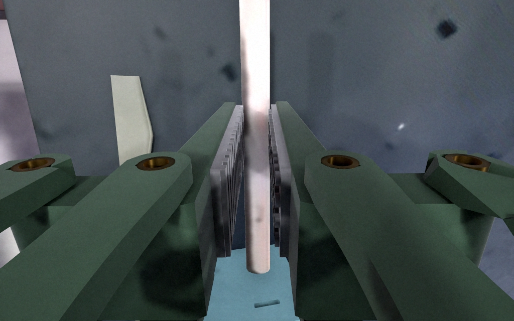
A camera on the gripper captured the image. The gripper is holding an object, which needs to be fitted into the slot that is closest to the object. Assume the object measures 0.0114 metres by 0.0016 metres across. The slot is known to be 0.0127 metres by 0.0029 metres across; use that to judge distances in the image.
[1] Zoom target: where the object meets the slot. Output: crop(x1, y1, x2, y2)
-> crop(200, 171, 350, 321)
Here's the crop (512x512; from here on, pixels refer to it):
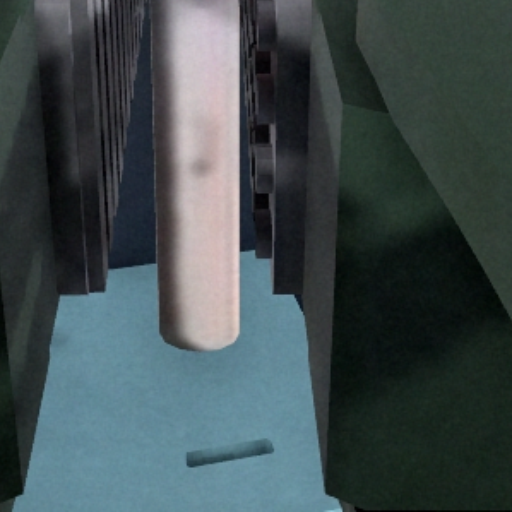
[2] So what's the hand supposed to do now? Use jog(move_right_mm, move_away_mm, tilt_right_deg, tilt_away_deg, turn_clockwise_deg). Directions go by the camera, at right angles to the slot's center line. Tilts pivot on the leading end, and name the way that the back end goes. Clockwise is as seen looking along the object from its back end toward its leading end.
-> jog(4.1, -5.5, 0, -1, -14)
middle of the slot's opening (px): (229, 452)
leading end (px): (199, 349)
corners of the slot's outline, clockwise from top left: (183, 452), (269, 437), (275, 452), (187, 468)
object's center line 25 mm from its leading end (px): (197, 191)
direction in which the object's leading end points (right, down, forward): [0.01, 0.96, 0.28]
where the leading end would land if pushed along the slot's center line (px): (200, 424)
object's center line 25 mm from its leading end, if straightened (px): (197, 193)
